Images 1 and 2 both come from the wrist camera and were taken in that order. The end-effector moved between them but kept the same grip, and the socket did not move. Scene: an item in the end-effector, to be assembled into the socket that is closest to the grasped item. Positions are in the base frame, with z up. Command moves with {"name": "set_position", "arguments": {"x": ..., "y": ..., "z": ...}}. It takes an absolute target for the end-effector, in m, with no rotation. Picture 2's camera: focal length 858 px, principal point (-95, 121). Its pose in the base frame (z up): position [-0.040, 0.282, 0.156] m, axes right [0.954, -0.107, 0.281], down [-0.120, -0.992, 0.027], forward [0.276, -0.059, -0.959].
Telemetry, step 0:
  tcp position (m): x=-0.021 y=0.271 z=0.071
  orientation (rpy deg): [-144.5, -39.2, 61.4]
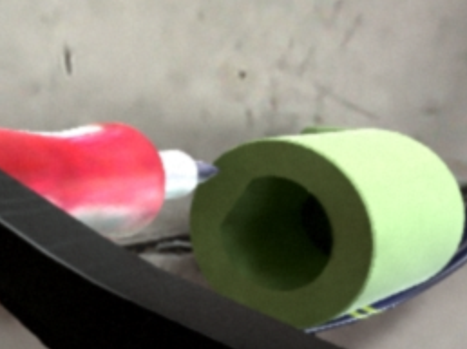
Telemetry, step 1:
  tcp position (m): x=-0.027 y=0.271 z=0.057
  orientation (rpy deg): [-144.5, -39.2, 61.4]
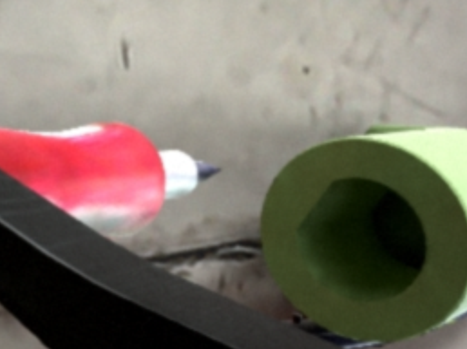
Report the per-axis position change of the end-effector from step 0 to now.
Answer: x=-0.006 y=0.000 z=-0.014

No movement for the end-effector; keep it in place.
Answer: {"name": "set_position", "arguments": {"x": -0.027, "y": 0.271, "z": 0.057}}
